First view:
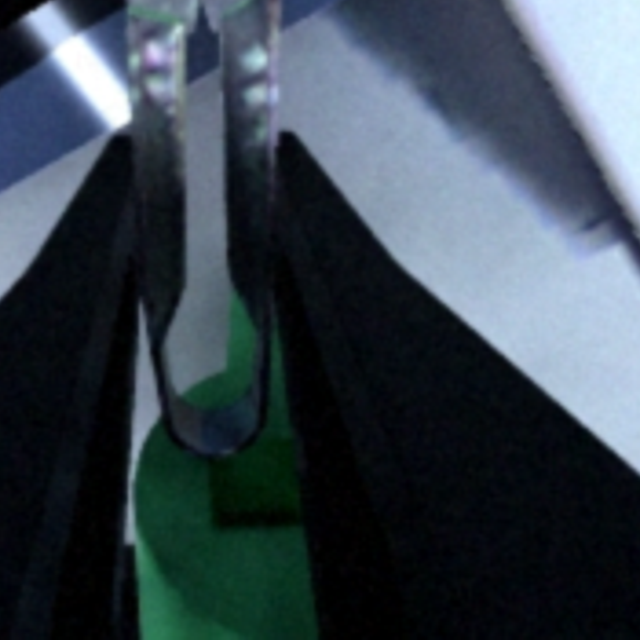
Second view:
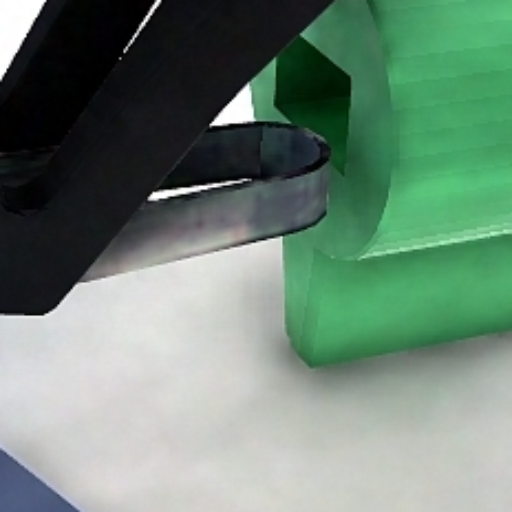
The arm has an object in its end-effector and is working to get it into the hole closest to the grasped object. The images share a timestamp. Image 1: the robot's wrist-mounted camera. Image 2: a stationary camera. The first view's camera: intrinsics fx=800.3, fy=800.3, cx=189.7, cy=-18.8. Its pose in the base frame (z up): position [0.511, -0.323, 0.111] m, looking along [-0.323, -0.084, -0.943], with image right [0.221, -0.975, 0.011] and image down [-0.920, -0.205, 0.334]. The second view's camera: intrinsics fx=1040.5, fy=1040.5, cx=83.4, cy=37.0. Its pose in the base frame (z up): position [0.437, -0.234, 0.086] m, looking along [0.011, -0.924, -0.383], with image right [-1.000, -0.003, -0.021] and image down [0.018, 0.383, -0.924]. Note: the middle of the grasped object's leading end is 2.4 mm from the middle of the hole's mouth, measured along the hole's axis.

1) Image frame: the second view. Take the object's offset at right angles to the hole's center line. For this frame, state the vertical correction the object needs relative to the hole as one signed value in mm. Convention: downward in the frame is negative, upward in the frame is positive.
+9.7 mm

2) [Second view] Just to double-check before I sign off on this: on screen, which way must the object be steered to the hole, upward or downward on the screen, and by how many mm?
Upward, 9.7 mm

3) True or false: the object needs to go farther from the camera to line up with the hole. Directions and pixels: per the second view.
True

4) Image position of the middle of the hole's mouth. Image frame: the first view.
(284, 479)

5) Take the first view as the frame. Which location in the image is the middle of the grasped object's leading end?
(214, 437)

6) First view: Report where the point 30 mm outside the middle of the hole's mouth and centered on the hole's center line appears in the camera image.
(288, 316)

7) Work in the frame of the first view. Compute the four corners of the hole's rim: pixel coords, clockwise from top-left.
(207, 441), (349, 435), (370, 522), (211, 528)

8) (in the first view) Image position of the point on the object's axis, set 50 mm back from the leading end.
(208, 152)

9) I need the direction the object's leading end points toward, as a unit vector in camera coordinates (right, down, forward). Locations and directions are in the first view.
[0.03, 0.94, 0.33]

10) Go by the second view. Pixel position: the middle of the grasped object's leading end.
(324, 166)

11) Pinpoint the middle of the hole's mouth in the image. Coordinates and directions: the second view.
(309, 93)

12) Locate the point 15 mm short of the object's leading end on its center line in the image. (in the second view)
(213, 183)

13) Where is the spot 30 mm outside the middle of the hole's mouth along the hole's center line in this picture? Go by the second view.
(94, 121)

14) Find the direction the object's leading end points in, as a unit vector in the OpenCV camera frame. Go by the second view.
[0.97, -0.12, 0.21]

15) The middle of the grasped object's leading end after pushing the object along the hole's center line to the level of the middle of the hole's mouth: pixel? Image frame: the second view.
(341, 163)

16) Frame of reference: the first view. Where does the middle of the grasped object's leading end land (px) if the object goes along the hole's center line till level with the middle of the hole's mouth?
(214, 449)

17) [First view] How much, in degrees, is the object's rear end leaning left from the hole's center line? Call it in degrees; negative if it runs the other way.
0
